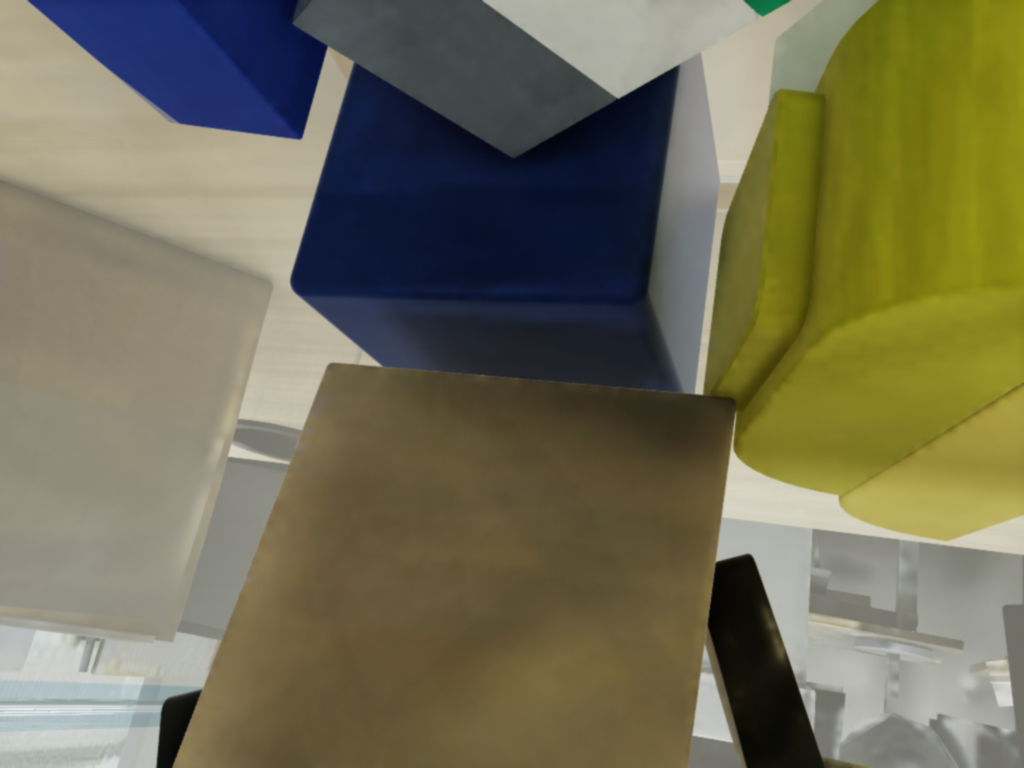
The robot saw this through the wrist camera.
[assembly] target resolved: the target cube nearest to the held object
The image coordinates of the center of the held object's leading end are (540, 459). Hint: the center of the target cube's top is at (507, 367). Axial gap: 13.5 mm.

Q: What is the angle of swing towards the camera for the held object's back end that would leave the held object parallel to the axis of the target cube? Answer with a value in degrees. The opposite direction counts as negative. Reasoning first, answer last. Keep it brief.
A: If it were straight, the held object would be seen about 77° from end-on
It's seen about 70° from end-on
Its back end leans 77 - 70 = 7° towards the camera, so its leading end points away from the camera
=> -7

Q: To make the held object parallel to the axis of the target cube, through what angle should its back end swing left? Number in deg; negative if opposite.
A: -2

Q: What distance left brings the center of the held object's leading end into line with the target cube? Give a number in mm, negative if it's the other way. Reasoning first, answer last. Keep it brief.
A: Leading end at (540, 459), target cube at (507, 367)
Gap along the axis ≈ 13.5 mm
Pushed straight on, it lands at (555, 375)
Its miss has a component of 48.1 px right
Scale that way ≈ 6.46 px/mm
Offset = 48.1 / 6.46 = 7.4 mm
=> 7.4

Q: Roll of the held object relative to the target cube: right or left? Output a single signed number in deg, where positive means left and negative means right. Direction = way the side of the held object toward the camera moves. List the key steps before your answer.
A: Across its leading end, its midline runs from (380, 436) to (715, 484)
Matched to the target cube, that would run from (388, 446) to (715, 474)
So it's rolled about 9° right
=> -9
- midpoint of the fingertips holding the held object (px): (466, 602)
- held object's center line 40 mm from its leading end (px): (482, 745)
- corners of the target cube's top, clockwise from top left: (281, 289), (641, 299), (691, 430), (426, 408)
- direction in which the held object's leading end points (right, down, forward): [0.20, -0.89, 0.42]
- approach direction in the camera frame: [0.18, -0.93, 0.31]
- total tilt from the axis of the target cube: 7°
